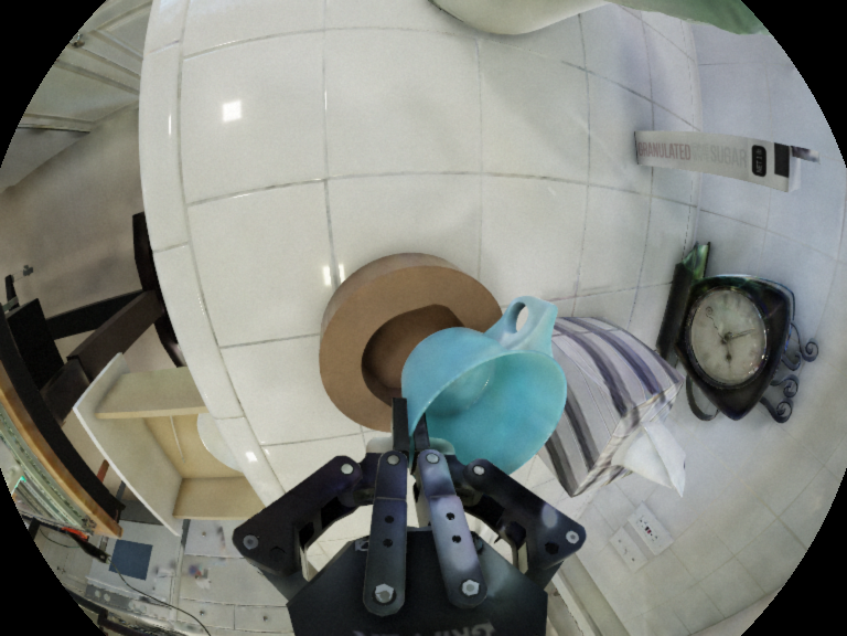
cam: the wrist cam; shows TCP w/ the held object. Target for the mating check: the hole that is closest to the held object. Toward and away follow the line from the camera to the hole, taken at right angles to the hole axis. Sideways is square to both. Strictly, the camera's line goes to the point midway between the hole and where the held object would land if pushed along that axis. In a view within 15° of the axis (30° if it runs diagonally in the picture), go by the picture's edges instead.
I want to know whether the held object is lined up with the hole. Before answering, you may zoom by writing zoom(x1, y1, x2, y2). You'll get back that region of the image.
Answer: zoom(300, 230, 580, 510)
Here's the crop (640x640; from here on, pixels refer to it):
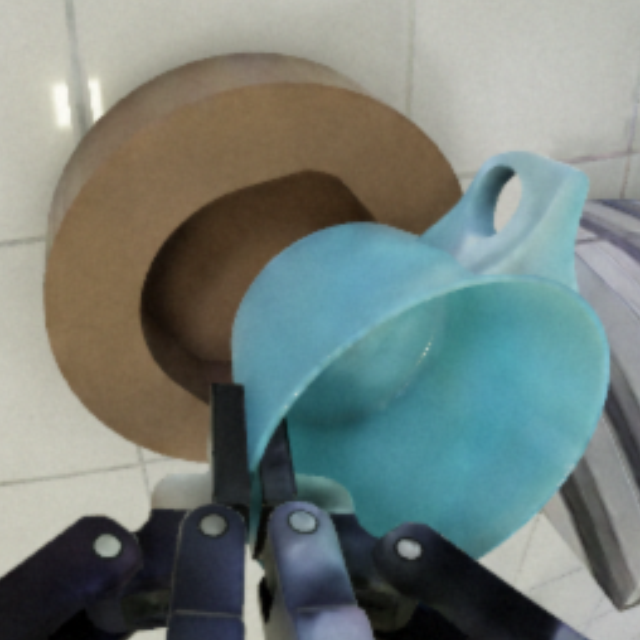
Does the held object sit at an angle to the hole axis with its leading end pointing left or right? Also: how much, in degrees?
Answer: 4 degrees left
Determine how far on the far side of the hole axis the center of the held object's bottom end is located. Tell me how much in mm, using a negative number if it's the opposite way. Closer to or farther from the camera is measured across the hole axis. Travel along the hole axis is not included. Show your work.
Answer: Leading end at [338, 323], hole at [273, 303]
Gap along the axis ≈ 13.9 mm
Pushed straight in, it lands at [323, 299]
Its miss has a component of 21.2 px farther from the camera
Scale that way ≈ 2.55 px/mm
Offset = 21.2 / 2.55 = 8.3 mm
So: 8.3
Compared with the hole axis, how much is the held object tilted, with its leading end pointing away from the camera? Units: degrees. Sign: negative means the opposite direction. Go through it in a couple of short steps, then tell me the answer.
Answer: If it were straight, the held object would be seen about 40° from end-on
It's seen about 40° from end-on
Its back end leans 40 - 40 = 0°
So: 0
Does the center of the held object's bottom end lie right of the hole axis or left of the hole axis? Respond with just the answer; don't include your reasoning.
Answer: right
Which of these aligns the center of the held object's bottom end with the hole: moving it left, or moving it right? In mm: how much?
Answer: 14.2 mm left
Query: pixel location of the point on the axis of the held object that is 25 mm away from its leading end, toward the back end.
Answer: [374, 368]
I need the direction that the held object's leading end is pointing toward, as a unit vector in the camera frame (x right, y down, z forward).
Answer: [-0.33, -0.36, 0.87]
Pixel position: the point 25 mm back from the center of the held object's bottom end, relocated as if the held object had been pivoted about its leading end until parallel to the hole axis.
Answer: [369, 373]
